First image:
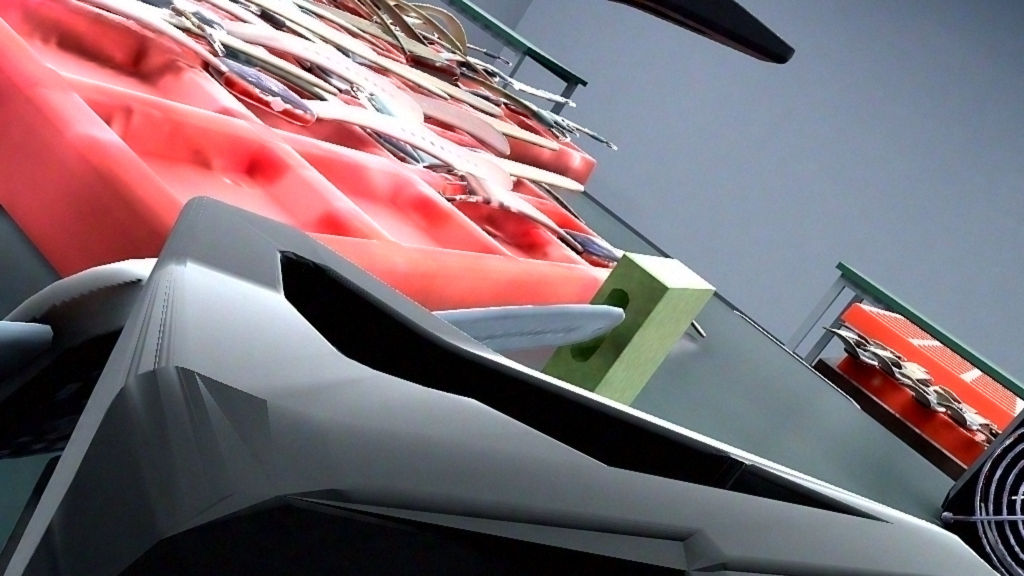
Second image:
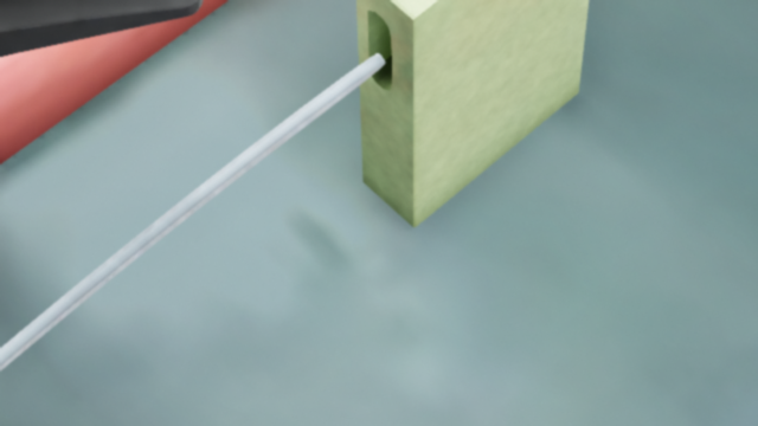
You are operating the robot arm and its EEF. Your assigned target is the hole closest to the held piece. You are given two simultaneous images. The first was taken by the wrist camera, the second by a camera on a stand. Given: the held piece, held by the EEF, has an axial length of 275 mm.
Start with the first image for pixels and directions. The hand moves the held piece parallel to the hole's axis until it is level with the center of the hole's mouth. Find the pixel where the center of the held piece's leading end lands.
(611, 325)

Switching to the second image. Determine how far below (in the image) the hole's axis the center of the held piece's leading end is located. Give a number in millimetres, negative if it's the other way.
1.2

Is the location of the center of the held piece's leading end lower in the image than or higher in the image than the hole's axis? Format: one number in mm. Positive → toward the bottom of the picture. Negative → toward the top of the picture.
1.2

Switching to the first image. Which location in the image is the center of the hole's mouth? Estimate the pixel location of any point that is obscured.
(600, 326)

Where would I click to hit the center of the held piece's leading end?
(608, 326)

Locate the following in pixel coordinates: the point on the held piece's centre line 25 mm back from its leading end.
(573, 327)

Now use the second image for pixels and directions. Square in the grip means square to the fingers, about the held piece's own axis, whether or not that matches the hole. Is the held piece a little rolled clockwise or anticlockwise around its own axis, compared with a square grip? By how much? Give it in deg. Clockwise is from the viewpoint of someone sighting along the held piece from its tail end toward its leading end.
24.7 degrees clockwise

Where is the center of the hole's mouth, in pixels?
(380, 52)

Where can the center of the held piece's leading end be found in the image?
(380, 59)

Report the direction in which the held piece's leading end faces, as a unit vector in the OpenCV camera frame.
[0.73, -0.59, 0.35]

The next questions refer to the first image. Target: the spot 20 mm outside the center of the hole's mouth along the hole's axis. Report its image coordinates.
(572, 328)

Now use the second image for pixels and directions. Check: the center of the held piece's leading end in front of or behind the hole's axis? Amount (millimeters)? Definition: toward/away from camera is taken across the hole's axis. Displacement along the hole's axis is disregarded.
3.1 mm in front

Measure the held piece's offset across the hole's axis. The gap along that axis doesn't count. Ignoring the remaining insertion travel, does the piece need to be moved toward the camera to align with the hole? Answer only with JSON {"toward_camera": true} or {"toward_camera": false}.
{"toward_camera": false}

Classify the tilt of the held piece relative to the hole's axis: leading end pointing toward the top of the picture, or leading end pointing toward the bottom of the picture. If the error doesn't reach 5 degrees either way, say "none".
none

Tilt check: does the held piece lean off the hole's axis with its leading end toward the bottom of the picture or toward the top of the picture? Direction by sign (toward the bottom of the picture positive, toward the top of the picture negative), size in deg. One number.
0.4

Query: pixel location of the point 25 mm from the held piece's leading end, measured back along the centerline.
(286, 132)

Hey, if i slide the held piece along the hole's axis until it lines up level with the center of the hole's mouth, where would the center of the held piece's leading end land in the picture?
(388, 53)

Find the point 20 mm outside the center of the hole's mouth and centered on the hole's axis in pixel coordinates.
(305, 110)

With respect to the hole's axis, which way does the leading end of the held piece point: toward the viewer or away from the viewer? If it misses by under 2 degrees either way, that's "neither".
neither

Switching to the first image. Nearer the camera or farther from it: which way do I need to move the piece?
Farther from it.
